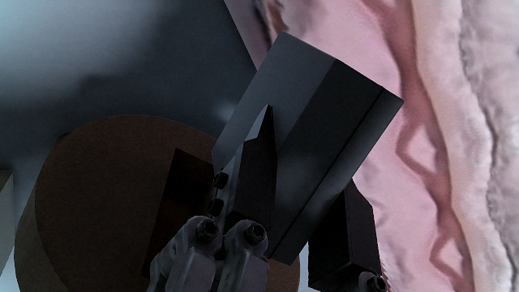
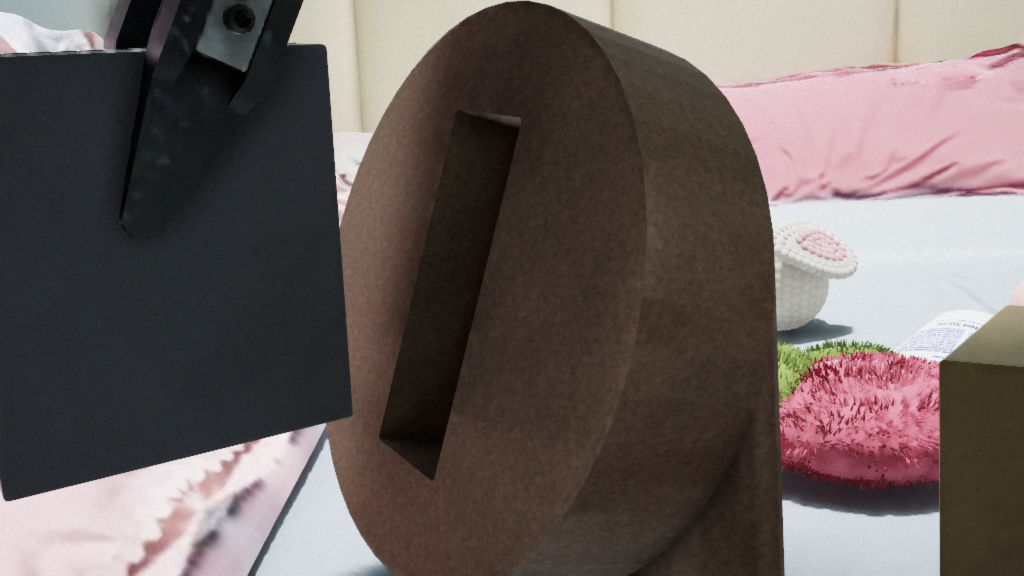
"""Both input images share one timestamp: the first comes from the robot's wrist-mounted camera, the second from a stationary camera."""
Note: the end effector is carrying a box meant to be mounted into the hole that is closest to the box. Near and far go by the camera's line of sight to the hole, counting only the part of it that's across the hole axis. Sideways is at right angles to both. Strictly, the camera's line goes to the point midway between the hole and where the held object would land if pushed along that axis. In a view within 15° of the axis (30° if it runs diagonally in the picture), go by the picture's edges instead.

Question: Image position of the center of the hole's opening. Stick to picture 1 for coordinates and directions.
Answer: (188, 212)
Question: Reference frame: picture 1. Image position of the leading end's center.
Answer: (243, 199)
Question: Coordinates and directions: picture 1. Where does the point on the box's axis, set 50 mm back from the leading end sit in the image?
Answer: (304, 101)
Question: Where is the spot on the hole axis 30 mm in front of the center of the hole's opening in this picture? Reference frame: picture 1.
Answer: (220, 172)
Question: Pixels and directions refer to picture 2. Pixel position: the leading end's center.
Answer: (317, 229)
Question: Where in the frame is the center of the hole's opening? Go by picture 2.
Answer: (445, 288)
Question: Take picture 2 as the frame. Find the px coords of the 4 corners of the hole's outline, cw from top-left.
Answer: (456, 109), (522, 117), (433, 482), (378, 438)
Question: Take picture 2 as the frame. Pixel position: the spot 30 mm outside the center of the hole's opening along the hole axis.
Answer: (323, 267)
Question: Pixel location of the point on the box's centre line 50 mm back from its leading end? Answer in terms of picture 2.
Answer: (76, 262)
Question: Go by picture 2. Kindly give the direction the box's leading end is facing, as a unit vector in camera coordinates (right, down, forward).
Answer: [0.84, -0.16, 0.51]
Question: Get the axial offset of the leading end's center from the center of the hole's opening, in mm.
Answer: 27.4 mm
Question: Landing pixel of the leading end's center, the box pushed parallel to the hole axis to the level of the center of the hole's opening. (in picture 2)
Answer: (424, 250)
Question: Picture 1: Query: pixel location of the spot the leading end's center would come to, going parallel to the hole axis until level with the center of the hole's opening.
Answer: (213, 233)
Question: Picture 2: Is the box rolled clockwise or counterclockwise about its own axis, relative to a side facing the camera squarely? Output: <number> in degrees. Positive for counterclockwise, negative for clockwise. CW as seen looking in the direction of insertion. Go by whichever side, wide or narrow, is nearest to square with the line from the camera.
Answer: -12
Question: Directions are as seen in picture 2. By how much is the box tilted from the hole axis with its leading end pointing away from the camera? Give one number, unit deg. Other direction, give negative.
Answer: -1
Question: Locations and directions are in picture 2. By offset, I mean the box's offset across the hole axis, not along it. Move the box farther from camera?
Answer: No
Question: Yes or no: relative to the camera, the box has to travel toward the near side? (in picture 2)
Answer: Yes
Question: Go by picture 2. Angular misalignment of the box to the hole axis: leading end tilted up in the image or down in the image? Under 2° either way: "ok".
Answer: Up
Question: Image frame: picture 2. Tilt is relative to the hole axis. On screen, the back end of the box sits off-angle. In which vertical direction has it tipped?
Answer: Down
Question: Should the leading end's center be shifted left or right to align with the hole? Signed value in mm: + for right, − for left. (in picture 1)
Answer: -15.3
